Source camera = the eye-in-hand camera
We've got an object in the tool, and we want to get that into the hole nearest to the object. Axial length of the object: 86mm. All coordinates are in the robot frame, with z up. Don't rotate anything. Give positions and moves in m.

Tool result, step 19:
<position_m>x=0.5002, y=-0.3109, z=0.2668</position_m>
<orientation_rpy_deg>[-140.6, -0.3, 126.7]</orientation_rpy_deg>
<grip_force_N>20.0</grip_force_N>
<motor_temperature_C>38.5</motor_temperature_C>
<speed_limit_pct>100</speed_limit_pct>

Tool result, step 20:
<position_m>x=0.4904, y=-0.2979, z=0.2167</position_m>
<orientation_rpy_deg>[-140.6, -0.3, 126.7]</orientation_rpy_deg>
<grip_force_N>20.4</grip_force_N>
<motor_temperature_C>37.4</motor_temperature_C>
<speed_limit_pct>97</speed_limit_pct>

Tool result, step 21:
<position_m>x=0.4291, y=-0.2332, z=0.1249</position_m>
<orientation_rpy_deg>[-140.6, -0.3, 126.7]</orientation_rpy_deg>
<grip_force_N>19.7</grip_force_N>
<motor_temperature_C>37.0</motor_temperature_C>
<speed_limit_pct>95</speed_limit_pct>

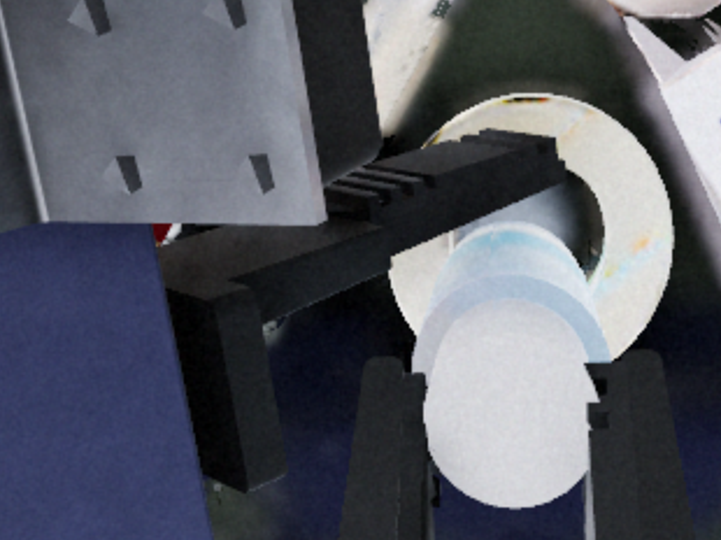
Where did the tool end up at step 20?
x=0.4904, y=-0.2979, z=0.2167
